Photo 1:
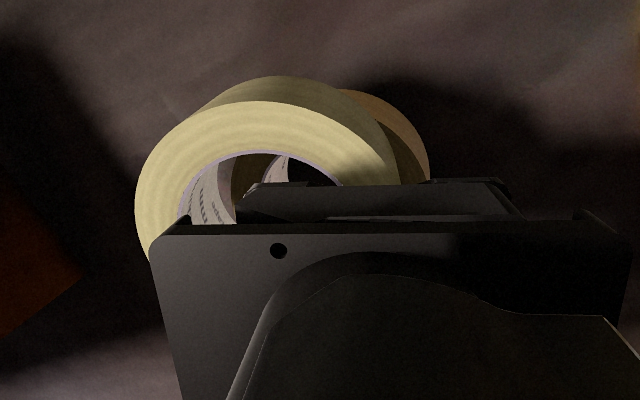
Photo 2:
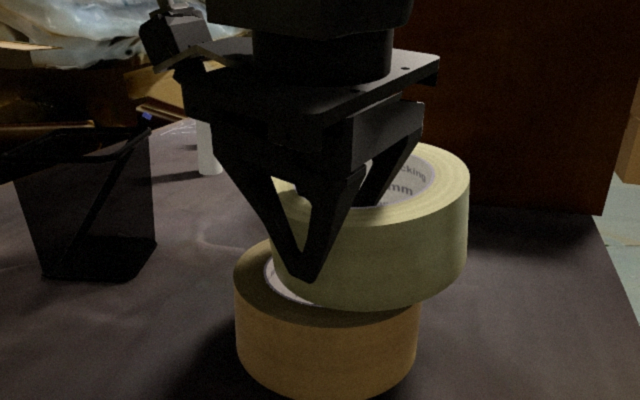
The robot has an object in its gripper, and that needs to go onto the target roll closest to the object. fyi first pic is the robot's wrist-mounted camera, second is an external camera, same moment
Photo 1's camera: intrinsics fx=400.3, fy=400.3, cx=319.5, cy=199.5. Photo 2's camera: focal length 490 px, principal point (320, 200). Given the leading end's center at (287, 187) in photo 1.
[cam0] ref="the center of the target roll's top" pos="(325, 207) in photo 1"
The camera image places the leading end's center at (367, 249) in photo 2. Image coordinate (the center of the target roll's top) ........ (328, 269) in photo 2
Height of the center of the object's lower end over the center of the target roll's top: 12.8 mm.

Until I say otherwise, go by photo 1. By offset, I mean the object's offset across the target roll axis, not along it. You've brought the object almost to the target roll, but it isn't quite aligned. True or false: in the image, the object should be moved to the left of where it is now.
False
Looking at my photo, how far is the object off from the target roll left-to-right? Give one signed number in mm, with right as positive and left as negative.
-17.0 mm
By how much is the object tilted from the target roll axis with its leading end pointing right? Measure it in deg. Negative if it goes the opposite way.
-8
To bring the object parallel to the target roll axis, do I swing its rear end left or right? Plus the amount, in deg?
8° left
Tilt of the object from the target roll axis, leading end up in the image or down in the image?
up
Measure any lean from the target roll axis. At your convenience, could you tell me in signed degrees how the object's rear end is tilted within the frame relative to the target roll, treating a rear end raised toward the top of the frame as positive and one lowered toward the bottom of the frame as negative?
-3°
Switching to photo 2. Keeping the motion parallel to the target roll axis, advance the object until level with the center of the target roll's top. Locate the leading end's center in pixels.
(366, 268)
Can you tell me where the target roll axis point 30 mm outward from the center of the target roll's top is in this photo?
(330, 223)
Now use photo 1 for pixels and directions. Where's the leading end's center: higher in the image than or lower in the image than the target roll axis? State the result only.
higher
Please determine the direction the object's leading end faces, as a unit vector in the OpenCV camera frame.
[0.08, -0.46, 0.89]
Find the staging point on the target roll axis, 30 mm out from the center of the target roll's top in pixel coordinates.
(311, 234)
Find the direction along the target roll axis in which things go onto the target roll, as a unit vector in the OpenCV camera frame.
[0.23, -0.40, 0.89]
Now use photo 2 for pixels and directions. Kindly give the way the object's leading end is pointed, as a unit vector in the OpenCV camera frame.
[0.10, 0.89, 0.45]
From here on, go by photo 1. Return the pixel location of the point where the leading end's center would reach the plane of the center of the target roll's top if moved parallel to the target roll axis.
(294, 179)
